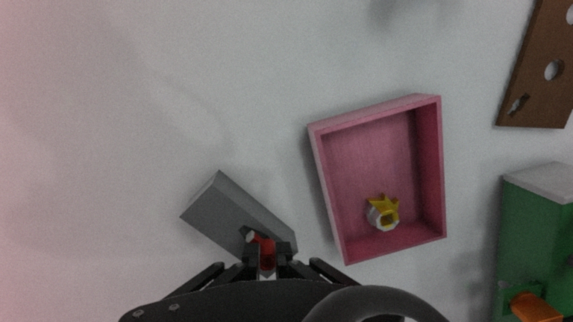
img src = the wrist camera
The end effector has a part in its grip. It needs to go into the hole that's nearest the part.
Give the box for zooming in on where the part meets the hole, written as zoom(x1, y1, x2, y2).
zoom(210, 190, 310, 290)
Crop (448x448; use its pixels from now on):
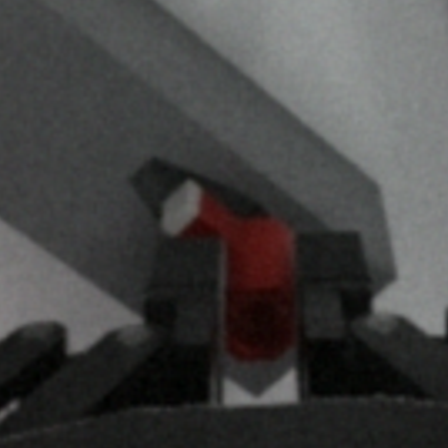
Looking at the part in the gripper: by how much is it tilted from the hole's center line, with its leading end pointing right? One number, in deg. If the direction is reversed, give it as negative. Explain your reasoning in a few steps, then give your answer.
Leading end at [233, 235]
10 mm back along its center line: [232, 282]
If it were straight, that would be at [233, 284]
The difference has a component of 1.0 px left
At about 7.64 px/mm, that's 1.0 / 7.64 = 0.1 mm
Its back end leans asin(0.1 / 10) = 1° that way, so its leading end points right
So: 1
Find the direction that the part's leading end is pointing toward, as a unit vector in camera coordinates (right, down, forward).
[-0.08, -0.29, 0.95]
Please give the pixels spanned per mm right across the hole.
7.0
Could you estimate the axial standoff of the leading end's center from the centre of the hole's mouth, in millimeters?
4.4 mm
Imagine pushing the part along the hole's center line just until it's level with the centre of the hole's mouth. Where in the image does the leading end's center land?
[233, 215]
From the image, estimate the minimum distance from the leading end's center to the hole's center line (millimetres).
4.9 mm
